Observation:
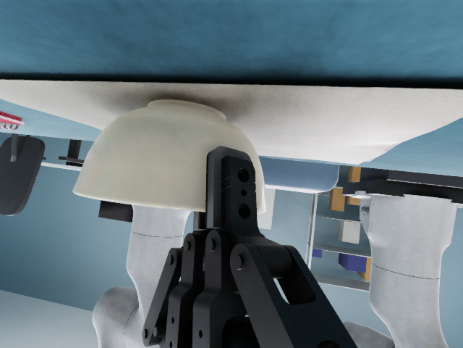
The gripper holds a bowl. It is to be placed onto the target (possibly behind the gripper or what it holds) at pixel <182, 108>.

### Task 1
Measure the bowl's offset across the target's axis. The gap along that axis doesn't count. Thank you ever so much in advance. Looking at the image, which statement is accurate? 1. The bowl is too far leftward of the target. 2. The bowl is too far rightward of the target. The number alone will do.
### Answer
2
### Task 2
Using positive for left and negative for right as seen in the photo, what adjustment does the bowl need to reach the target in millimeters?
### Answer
+4 mm
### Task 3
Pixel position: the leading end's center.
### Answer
[187, 113]
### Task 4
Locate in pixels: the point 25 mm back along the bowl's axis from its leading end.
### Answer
[182, 150]
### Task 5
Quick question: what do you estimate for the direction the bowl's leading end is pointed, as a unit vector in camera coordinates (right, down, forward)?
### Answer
[0.11, -0.99, 0.06]
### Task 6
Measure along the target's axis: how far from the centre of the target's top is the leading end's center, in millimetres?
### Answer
1 mm
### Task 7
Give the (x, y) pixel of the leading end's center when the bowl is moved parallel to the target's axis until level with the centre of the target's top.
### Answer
[187, 111]
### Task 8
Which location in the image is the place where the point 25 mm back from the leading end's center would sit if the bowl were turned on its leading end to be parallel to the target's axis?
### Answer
[182, 150]
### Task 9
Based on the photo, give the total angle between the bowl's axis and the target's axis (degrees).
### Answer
1.1
